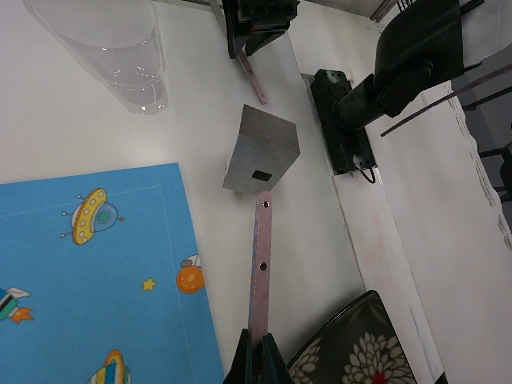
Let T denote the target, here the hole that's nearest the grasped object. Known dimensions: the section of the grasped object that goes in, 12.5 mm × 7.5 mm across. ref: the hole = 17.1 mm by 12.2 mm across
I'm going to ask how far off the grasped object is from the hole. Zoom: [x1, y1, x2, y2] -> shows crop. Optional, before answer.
[230, 150, 330, 250]
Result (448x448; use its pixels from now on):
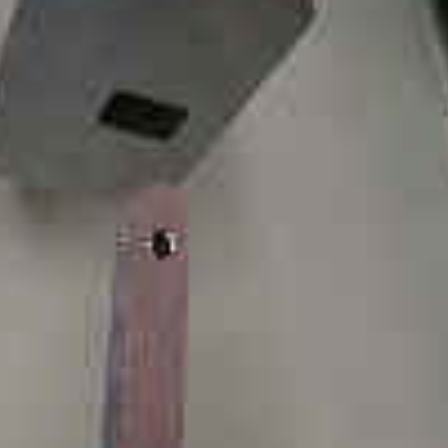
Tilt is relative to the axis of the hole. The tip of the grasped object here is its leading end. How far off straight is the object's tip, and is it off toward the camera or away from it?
14°, toward the camera
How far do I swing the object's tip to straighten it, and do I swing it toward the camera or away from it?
14°, away from the camera
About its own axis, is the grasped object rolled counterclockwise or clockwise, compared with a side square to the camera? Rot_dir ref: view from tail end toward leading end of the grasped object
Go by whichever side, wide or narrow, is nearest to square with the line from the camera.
clockwise
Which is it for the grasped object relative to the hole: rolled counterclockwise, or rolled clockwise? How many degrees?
Unclear from this view: somewhere between 28 degrees clockwise and 0 degrees. I'd look again from closer, or from another side.
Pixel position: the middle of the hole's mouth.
[142, 117]
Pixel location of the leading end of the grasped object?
[155, 187]
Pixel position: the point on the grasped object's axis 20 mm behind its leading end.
[150, 290]
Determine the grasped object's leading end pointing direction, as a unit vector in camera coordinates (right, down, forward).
[0.07, -0.95, 0.32]
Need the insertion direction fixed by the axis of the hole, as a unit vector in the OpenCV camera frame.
[0.05, -0.84, 0.55]
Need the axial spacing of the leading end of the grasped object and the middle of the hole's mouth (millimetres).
18.9
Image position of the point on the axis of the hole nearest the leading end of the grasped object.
[140, 192]
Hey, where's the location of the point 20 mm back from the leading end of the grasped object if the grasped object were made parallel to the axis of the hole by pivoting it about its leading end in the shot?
[153, 282]
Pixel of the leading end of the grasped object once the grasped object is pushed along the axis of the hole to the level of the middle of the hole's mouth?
[156, 111]
